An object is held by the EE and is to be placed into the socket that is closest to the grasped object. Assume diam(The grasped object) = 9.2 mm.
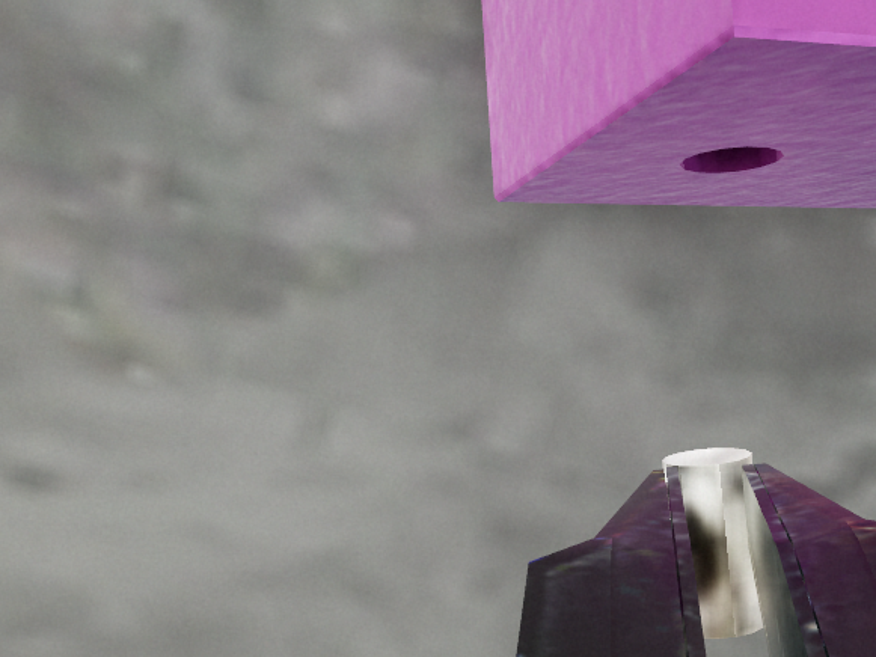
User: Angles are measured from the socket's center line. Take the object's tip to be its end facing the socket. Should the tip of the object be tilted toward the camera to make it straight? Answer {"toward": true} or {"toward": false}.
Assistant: {"toward": false}

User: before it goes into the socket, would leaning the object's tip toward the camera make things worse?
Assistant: yes

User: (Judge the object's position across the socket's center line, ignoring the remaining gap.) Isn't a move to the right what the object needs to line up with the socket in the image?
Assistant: Yes

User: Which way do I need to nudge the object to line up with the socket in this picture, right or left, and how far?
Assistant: Right, 4.9 mm

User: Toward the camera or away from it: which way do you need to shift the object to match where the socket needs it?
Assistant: Toward

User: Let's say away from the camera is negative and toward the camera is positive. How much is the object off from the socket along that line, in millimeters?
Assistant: -6.4 mm
